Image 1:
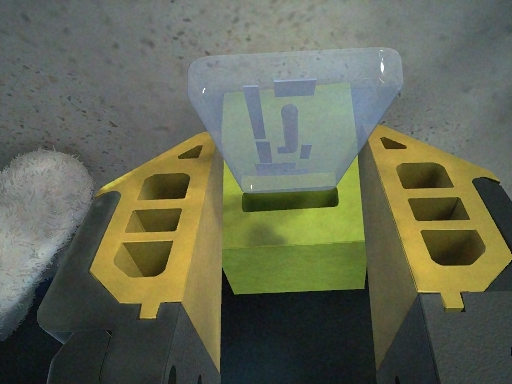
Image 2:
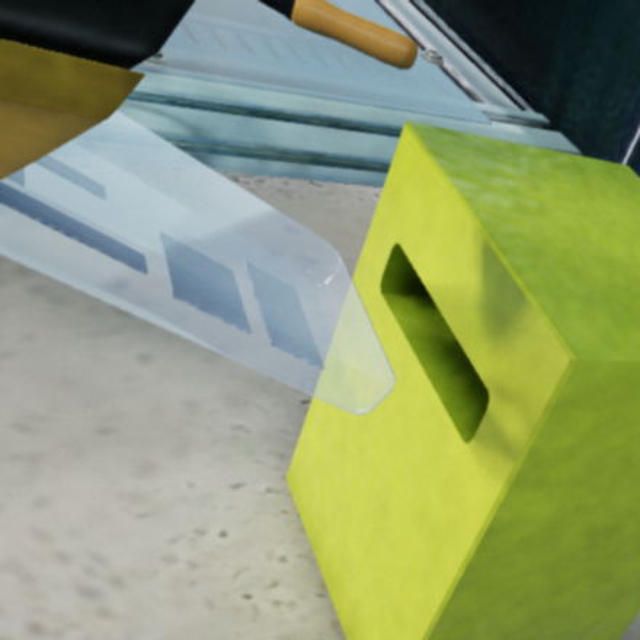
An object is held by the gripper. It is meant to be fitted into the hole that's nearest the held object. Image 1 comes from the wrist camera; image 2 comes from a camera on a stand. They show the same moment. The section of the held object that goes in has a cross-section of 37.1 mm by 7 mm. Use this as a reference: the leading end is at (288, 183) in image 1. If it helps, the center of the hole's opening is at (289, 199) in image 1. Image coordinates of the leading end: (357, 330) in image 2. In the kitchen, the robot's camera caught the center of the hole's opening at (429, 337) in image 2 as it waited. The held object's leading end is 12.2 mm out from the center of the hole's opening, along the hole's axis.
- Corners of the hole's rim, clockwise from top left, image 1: (242, 191), (337, 185), (339, 206), (241, 212)
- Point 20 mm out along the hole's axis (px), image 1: (285, 172)
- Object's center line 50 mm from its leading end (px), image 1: (289, 158)
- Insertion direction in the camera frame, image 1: [0.13, 0.53, 0.84]
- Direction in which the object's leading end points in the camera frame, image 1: [0.06, 0.14, 0.99]
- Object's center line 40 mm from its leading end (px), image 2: (104, 192)
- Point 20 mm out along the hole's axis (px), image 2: (308, 331)
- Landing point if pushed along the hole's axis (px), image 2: (429, 334)
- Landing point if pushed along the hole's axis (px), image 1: (290, 199)
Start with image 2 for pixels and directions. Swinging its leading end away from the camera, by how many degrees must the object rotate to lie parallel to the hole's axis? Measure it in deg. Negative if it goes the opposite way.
-13
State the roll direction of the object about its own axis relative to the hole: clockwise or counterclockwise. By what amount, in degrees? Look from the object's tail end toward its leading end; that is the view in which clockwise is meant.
0 degrees
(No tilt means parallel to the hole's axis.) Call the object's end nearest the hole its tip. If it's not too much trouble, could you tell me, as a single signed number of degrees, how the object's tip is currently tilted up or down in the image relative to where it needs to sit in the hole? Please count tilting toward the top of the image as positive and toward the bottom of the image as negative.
-22°
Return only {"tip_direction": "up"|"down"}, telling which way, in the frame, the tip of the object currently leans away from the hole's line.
{"tip_direction": "down"}
